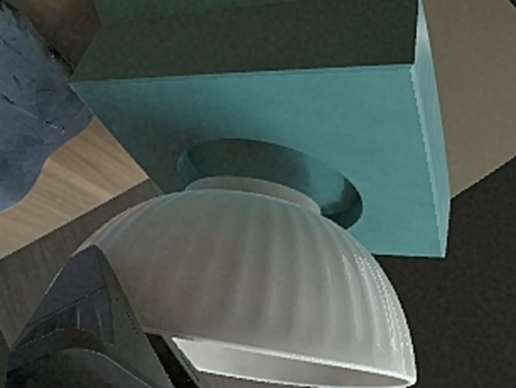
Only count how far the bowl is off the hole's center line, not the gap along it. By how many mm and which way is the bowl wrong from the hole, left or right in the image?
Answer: 4.9 mm left
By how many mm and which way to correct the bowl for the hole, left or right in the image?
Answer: 4.9 mm right
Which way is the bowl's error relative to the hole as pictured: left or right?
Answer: Left
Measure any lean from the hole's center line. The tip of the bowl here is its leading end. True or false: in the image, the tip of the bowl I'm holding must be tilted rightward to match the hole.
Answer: True
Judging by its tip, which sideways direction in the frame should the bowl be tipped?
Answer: Right
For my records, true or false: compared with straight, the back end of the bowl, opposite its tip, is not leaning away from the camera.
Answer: False
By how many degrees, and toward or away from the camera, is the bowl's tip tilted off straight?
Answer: 3.5 degrees, toward the camera.
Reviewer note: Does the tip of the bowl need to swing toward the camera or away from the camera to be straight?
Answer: The tip needs to swing 3.5° away from the camera.
